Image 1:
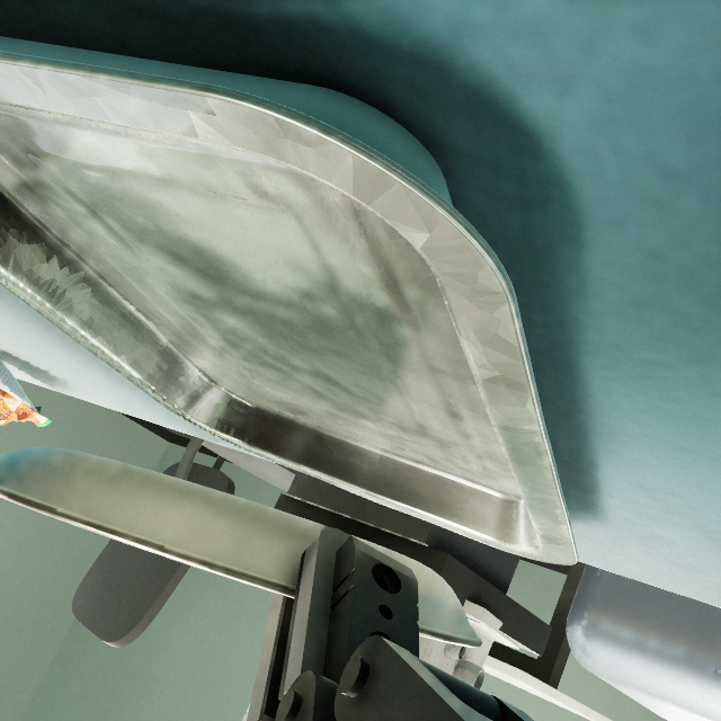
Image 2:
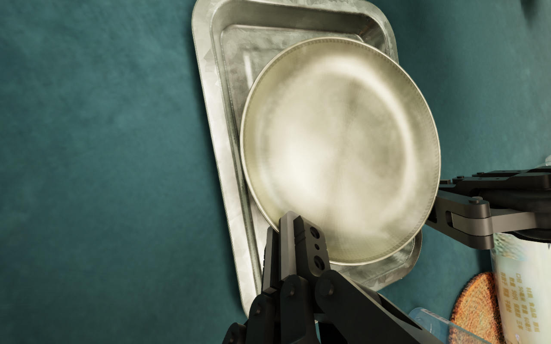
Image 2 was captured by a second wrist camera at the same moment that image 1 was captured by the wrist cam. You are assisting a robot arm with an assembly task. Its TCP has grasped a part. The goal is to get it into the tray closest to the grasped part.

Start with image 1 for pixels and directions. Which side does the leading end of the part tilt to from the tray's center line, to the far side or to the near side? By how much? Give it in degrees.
near side, 2.1°

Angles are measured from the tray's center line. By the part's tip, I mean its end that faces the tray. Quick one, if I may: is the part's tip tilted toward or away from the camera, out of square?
Toward

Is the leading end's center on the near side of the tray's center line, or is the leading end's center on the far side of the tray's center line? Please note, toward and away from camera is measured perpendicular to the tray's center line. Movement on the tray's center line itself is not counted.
near side

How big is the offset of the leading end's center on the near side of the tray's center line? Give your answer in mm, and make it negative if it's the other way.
8.9

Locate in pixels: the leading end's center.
x=245, y=504

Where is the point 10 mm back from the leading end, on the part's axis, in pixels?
x=232, y=541

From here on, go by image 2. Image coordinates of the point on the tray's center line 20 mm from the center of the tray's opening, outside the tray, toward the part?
x=347, y=149

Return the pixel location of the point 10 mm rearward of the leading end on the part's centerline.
x=350, y=147

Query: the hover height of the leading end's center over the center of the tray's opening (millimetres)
34.0 mm

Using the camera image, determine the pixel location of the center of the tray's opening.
x=330, y=152

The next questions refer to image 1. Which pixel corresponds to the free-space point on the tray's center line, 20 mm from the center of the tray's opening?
x=216, y=436

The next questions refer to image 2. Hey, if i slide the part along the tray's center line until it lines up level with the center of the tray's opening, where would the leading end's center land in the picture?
x=312, y=155

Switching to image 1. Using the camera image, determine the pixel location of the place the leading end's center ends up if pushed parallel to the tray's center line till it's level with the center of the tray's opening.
x=300, y=392

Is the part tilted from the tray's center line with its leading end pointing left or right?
left

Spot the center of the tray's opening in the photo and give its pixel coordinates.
x=249, y=374

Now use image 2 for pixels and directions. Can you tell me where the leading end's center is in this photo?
x=341, y=150
